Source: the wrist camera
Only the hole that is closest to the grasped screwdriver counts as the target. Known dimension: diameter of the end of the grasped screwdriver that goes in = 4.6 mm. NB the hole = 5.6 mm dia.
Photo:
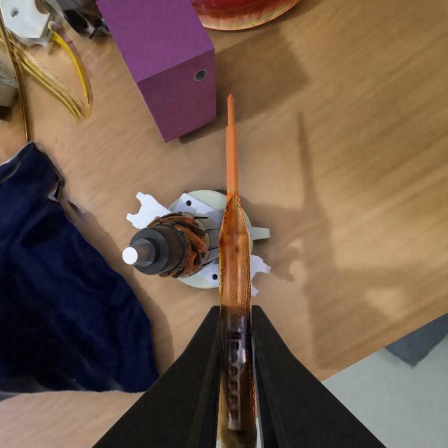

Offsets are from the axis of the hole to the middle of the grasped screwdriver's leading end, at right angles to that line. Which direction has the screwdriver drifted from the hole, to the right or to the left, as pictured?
It has drifted to the right.
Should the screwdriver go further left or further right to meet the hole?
left
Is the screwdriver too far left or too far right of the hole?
right
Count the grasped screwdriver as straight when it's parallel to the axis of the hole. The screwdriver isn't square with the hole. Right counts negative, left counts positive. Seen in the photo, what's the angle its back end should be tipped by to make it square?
-25°
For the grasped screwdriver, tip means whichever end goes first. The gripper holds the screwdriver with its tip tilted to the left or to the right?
The tip is tilted to the right.
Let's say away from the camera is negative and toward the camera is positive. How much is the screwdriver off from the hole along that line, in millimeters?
-3 mm
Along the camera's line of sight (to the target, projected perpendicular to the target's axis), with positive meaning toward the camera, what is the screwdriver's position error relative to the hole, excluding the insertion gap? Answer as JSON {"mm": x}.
{"mm": -3}
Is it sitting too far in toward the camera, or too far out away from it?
Too far out away from it
